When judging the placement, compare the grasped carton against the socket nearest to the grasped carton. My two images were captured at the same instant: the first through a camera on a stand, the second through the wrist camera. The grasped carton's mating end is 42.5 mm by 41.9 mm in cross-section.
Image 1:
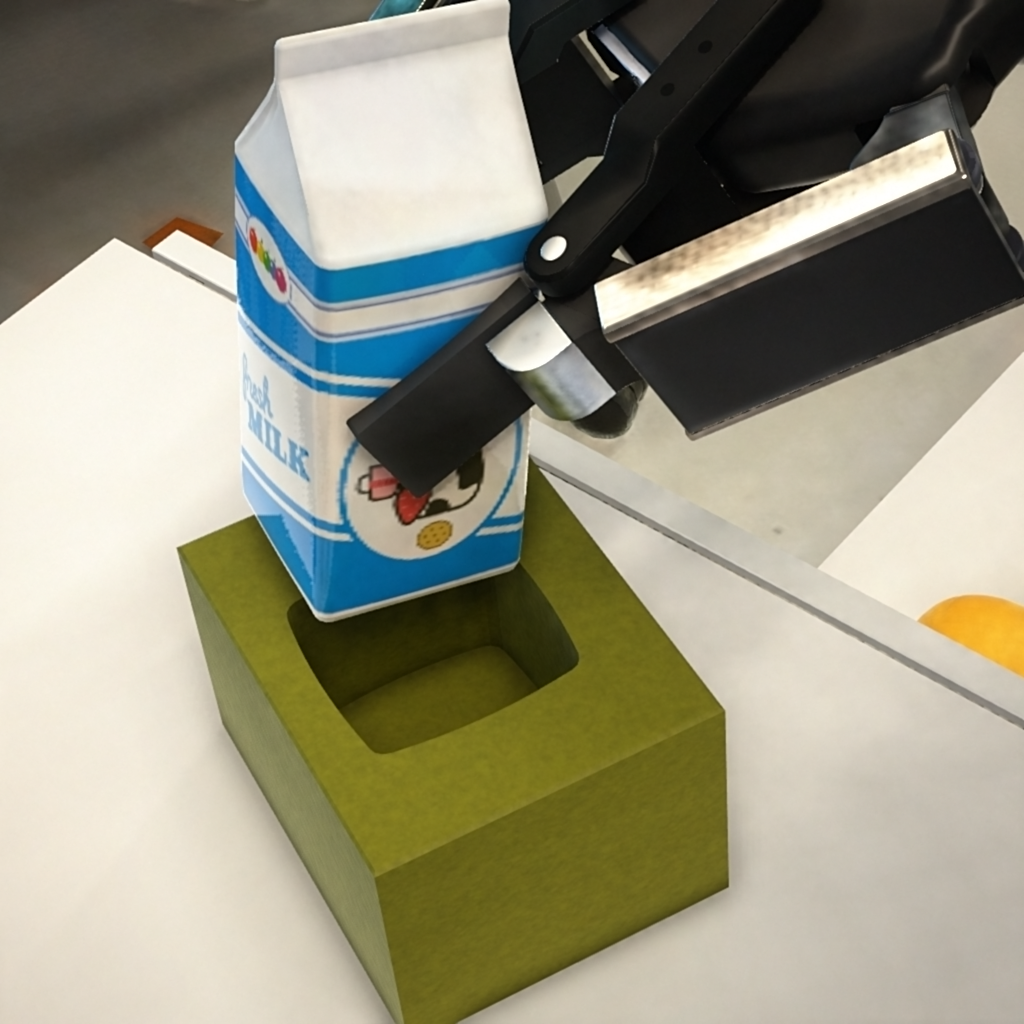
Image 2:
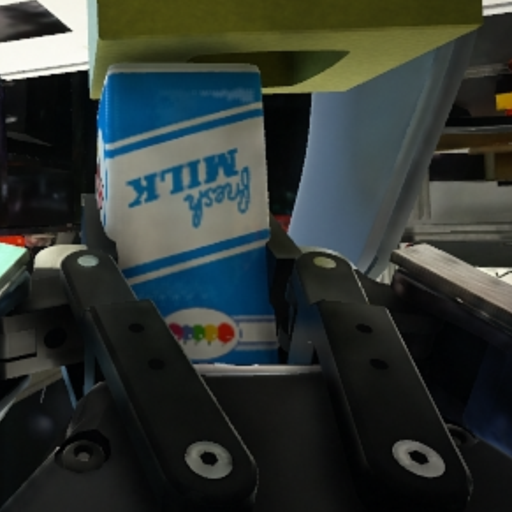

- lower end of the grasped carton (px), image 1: (379, 533)
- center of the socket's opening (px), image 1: (431, 635)
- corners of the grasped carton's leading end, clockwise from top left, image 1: (239, 496), (433, 444), (523, 571), (320, 630)
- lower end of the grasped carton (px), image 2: (170, 90)
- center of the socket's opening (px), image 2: (249, 72)
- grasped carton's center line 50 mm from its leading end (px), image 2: (176, 269)
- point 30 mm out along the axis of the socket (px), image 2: (253, 178)
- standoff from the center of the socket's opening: 4.6 mm
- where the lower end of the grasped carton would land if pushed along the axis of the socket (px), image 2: (169, 74)
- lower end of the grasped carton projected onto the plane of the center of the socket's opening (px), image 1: (382, 550)

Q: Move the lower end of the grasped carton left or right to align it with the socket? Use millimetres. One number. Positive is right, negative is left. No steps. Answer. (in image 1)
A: 6.1

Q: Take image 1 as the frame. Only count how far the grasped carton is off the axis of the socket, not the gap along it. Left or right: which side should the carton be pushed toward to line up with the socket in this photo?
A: right

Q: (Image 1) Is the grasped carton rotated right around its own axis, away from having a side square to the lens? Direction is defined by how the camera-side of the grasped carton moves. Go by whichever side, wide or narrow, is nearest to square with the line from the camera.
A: yes

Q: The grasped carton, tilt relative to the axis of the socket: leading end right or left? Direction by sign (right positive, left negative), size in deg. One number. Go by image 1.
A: -8

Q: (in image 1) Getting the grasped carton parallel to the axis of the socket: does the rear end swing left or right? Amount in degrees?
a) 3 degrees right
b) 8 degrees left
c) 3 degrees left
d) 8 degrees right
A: b

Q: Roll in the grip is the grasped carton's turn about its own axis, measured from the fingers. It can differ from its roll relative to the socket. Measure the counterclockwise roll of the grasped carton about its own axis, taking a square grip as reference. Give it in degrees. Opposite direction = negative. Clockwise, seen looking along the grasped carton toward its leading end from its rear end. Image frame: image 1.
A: 0

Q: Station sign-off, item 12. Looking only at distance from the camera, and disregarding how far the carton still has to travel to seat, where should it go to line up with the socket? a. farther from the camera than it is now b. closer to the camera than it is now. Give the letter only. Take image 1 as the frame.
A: b

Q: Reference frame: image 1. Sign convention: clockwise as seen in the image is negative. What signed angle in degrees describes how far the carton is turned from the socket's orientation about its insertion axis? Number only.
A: -2

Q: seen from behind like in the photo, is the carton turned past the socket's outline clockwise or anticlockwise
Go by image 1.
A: clockwise

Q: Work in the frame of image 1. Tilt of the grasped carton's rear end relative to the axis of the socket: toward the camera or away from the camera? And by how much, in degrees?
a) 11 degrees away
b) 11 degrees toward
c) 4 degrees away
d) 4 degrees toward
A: c

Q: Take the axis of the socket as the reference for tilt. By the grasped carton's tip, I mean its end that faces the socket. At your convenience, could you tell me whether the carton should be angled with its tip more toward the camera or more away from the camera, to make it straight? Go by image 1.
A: Away
